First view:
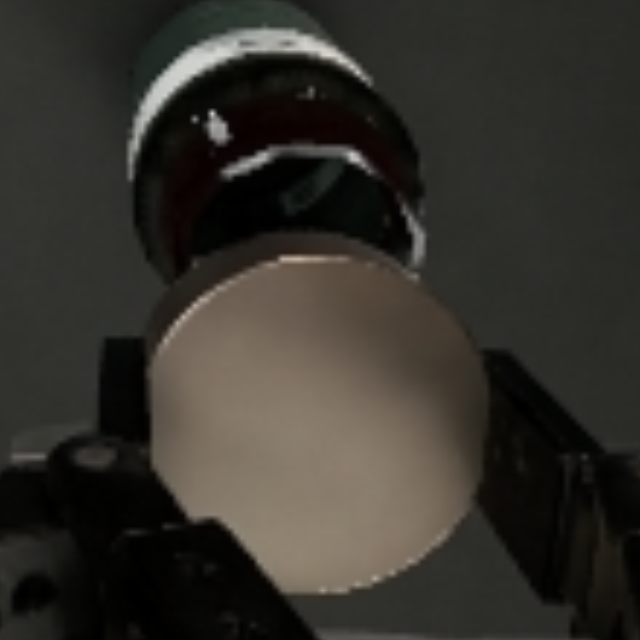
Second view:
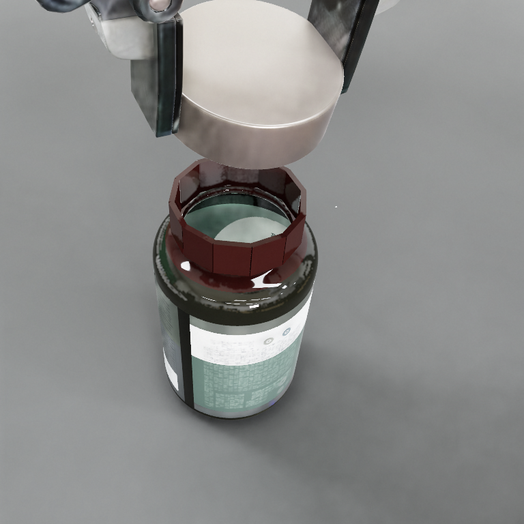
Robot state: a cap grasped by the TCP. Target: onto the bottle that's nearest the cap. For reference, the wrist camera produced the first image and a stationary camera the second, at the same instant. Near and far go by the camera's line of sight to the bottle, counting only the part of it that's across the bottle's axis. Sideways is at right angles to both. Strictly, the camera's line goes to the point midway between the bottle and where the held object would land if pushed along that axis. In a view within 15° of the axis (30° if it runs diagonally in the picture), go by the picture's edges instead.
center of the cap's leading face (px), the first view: (292, 386)
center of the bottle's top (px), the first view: (299, 259)
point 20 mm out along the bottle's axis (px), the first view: (319, 309)
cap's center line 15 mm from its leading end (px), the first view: (310, 423)
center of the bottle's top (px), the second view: (238, 196)
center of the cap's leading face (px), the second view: (245, 103)
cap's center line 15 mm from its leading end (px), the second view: (252, 65)
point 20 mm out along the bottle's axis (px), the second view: (241, 149)
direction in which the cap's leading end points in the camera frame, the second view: [-0.17, 0.50, 0.85]
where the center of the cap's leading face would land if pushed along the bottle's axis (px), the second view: (241, 175)
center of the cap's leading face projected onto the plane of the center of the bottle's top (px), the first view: (266, 301)

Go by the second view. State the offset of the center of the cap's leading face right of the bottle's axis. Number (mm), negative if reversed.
0.5

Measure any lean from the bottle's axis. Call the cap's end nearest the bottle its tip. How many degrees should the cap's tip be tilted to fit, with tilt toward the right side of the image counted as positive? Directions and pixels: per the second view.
6°

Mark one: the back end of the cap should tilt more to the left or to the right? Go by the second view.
left

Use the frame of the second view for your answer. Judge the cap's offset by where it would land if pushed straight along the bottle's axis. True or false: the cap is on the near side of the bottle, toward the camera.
False

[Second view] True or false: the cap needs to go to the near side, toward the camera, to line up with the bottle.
True

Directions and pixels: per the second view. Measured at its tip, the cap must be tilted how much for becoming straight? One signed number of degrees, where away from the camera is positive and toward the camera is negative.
-10°

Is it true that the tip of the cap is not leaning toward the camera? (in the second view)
Yes
